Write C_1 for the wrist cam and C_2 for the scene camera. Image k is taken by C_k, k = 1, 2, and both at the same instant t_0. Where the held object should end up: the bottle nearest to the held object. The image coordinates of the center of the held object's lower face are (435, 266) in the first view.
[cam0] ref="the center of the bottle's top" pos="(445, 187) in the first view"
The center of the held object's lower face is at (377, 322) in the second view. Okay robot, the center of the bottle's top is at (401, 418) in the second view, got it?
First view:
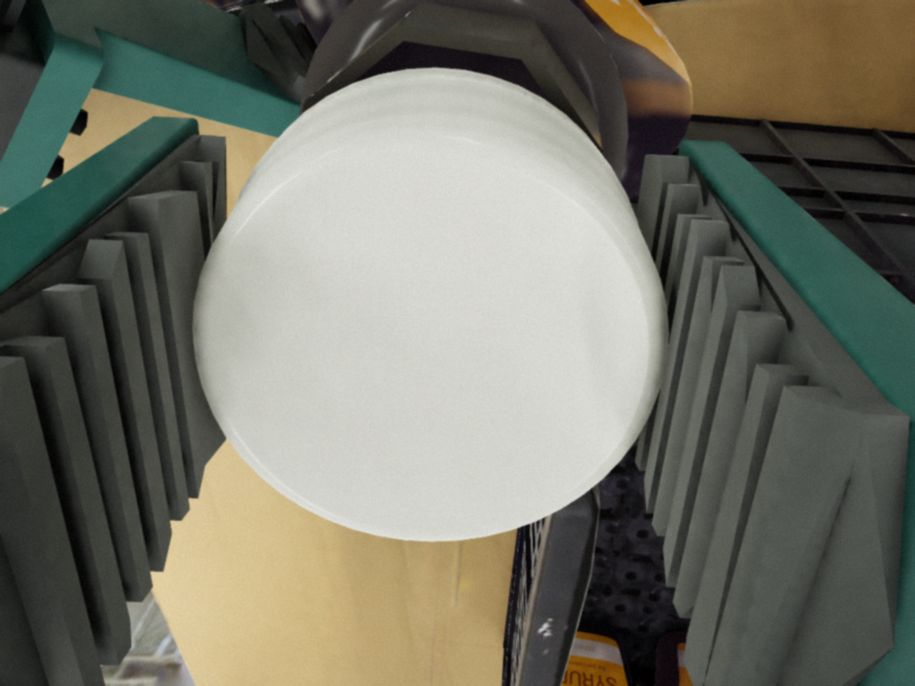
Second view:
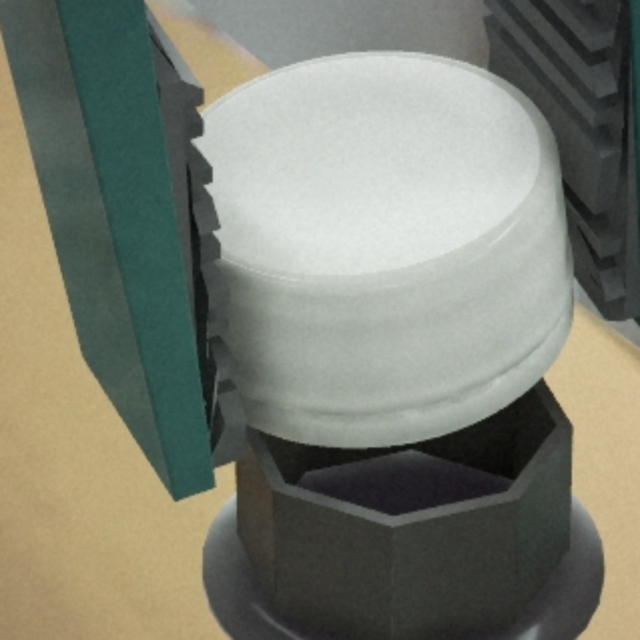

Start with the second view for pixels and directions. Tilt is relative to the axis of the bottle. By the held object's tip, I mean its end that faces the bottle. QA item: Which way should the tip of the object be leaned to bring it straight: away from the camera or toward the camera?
The tip should be leaned 3° toward the camera.

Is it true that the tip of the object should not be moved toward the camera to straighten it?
No

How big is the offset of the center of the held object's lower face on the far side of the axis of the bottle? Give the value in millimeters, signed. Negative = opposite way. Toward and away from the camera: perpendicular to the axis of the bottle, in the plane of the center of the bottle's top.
5

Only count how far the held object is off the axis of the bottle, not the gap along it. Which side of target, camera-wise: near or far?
Far.

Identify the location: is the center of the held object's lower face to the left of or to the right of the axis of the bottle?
left

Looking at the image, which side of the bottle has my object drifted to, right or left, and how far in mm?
Left, 2 mm

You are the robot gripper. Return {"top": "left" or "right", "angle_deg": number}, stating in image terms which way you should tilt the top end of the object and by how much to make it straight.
{"top": "right", "angle_deg": 6}

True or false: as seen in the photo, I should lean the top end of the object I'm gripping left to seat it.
False
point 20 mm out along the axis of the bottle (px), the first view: (414, 267)
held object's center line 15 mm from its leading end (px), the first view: (431, 343)
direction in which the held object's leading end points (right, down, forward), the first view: [0.00, -0.49, 0.87]
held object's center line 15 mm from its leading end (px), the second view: (361, 194)
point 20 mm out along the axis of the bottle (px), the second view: (404, 244)
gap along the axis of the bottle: 8 mm
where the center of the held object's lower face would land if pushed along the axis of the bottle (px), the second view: (376, 387)
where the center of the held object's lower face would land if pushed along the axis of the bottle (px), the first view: (445, 236)

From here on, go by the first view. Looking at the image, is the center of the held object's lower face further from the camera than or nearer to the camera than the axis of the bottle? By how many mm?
further, 5 mm

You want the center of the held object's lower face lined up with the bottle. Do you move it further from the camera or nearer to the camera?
nearer
